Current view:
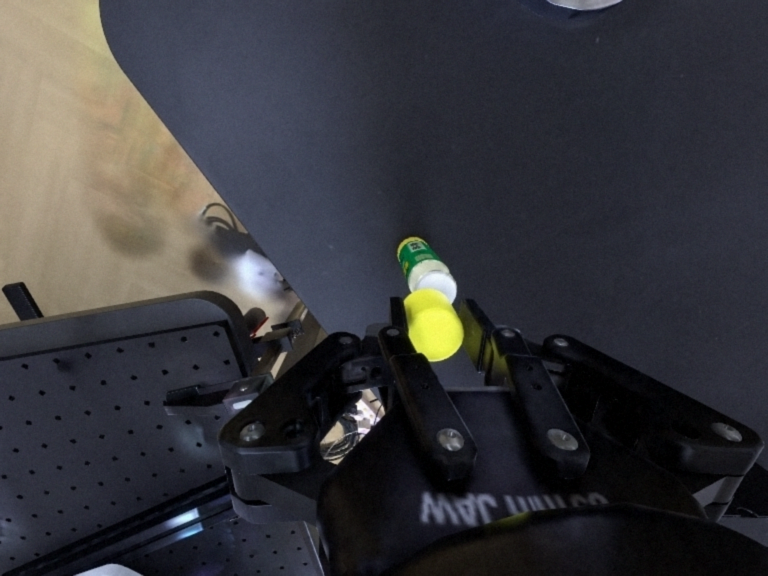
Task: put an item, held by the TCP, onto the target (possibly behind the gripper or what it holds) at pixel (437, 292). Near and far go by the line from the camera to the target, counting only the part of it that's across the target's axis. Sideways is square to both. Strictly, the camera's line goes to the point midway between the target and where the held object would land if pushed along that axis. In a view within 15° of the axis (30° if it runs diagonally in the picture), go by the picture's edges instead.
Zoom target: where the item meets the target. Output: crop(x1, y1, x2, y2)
crop(350, 240, 480, 370)
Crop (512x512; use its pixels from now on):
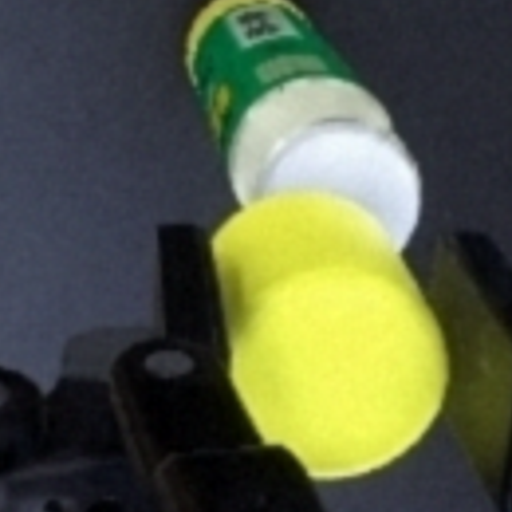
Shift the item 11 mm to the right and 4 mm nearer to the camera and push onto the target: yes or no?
Yes. It's already straight, so go ahead.
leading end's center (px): (298, 286)
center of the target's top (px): (343, 208)
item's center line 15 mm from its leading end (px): (314, 332)
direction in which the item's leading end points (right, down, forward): [-0.03, -0.34, 0.94]
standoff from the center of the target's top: 10 mm
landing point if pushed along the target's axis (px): (287, 261)
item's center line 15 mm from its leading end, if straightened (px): (317, 331)
